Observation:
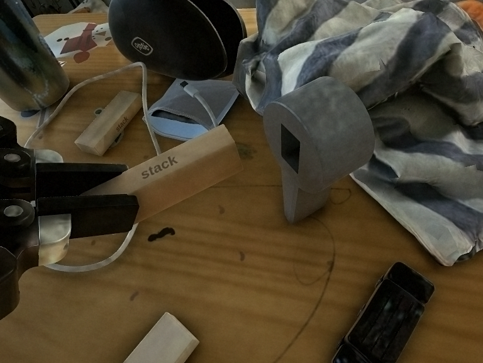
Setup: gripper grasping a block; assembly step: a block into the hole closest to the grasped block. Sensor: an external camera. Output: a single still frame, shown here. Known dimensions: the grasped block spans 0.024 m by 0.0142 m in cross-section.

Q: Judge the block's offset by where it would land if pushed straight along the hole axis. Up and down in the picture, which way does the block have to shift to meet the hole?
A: Down
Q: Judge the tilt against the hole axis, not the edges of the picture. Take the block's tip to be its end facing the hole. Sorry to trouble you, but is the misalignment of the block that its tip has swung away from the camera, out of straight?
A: No
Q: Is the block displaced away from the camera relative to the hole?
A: Yes
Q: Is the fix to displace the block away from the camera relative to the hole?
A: No
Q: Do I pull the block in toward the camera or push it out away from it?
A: Pull it in toward the camera, 9.3 mm.
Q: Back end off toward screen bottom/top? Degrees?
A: Toward screen top, 2°
